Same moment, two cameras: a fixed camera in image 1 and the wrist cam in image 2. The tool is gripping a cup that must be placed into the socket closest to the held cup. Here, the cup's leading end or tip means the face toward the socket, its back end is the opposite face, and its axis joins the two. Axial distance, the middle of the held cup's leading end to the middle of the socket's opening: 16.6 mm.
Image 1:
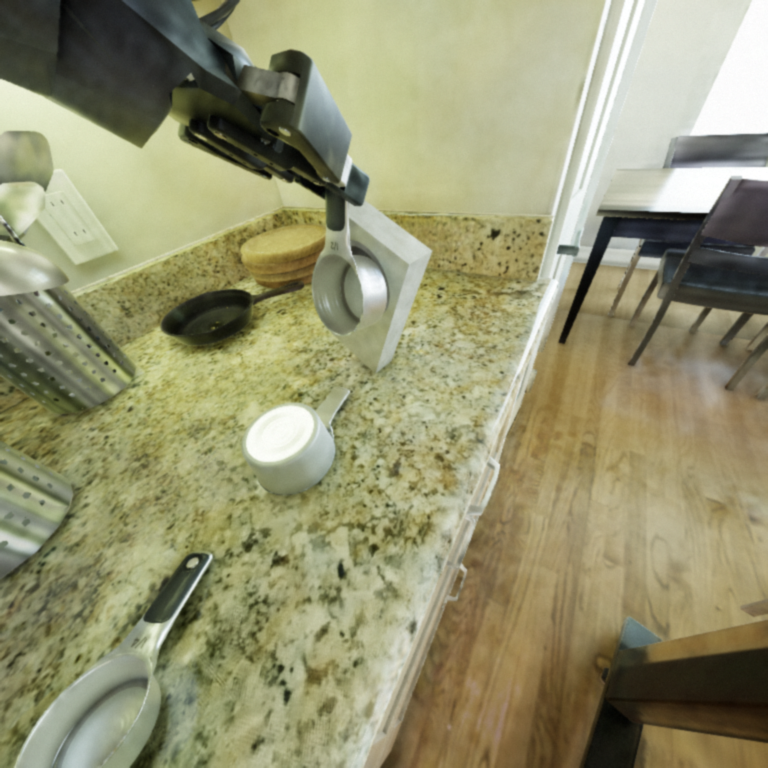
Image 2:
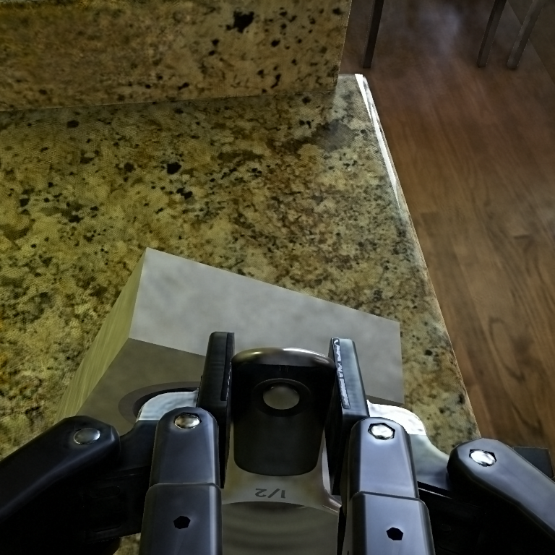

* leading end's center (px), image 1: (363, 292)
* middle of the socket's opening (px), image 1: (360, 281)
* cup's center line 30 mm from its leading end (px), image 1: (339, 295)
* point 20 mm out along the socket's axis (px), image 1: (346, 289)
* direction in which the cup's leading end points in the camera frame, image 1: [0.68, -0.32, 0.67]
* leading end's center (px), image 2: (271, 464)
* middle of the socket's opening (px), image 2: (221, 419)
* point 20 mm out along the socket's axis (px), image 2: (215, 469)
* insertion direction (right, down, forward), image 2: [0.05, -0.85, 0.52]
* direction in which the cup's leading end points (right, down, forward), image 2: [0.03, -0.65, 0.76]
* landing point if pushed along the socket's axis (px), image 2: (273, 422)
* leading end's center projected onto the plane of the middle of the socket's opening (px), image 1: (374, 285)
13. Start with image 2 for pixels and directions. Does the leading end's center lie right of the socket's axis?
yes
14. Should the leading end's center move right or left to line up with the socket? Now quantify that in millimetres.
left, 21.2 mm
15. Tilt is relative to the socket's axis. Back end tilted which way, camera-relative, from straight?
Toward the camera.
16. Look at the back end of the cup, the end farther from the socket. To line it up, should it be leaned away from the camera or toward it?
Away
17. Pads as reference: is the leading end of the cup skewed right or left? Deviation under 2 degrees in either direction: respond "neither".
neither
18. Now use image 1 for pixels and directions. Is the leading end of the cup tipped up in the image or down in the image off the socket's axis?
down
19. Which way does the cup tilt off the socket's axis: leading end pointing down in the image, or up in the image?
down
